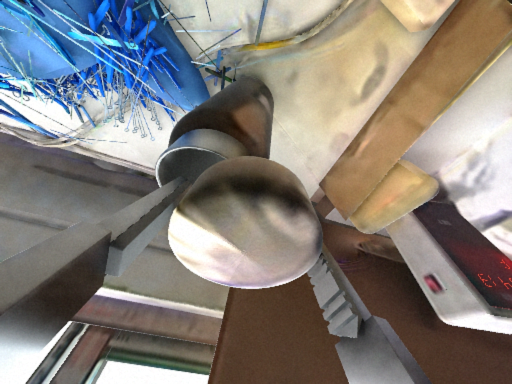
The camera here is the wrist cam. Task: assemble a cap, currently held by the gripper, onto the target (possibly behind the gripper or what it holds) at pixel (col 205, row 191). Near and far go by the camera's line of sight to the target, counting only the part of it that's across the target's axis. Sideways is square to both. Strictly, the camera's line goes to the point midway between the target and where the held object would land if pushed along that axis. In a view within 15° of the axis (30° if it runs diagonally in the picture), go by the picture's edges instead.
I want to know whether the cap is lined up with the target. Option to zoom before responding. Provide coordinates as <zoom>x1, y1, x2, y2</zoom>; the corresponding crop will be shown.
<zoom>100, 10, 410, 320</zoom>
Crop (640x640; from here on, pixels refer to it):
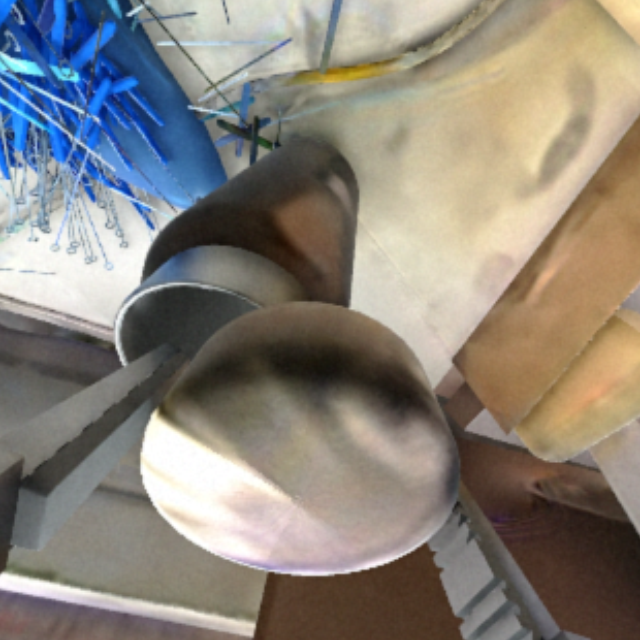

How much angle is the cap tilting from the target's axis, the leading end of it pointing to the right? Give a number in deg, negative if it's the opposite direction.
-1

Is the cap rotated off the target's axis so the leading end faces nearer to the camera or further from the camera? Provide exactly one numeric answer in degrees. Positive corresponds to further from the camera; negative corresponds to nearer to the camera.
10

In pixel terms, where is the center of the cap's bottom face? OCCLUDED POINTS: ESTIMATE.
[308, 417]

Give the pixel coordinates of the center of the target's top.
[216, 373]

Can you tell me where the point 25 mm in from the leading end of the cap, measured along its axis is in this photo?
[300, 491]

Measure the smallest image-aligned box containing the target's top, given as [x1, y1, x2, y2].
[113, 278, 317, 436]

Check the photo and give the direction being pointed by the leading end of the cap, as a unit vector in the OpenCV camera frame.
[0.04, -0.54, 0.84]

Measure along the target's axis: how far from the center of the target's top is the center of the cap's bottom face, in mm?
7.3 mm

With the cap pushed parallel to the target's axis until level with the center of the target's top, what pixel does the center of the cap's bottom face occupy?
[311, 398]

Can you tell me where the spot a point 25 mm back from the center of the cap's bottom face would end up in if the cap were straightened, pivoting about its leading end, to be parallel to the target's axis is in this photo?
[292, 501]
